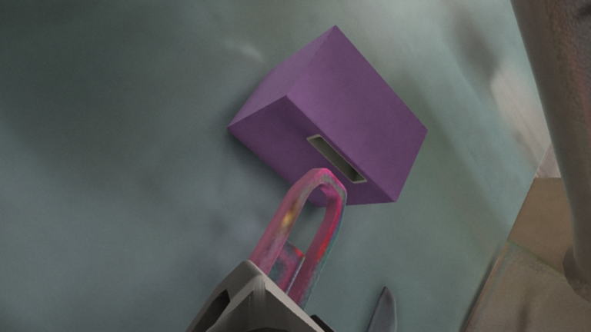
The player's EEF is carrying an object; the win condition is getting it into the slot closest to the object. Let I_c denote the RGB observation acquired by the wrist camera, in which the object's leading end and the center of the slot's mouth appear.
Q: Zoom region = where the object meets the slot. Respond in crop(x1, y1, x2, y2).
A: crop(250, 90, 470, 310)
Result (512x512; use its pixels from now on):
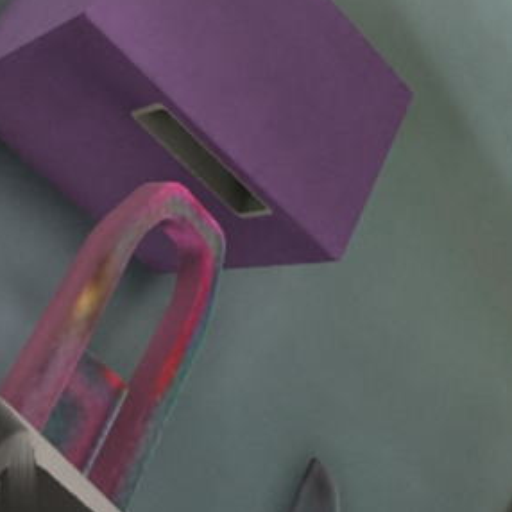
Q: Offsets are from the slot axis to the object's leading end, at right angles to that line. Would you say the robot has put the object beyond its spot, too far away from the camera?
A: No
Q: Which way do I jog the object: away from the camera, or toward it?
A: away
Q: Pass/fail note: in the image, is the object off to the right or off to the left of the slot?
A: Off to the right
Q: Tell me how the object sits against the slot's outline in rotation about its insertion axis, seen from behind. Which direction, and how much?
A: Clockwise, 10.4 degrees
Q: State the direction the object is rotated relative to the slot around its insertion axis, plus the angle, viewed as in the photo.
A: clockwise, 10.4°
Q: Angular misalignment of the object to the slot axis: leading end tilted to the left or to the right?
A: Left
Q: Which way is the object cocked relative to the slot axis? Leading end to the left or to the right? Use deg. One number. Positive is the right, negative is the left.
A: -1.6
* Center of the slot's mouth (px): (202, 163)
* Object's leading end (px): (188, 206)
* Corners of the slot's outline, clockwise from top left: (135, 117), (163, 107), (268, 209), (237, 214)
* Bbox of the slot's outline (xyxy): [135, 107, 268, 214]
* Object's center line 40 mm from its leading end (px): (79, 420)
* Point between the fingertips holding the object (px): (46, 495)
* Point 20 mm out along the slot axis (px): (151, 255)
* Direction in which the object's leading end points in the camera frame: [0.45, -0.78, 0.44]
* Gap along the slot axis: 10.4 mm
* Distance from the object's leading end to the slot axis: 3.7 mm
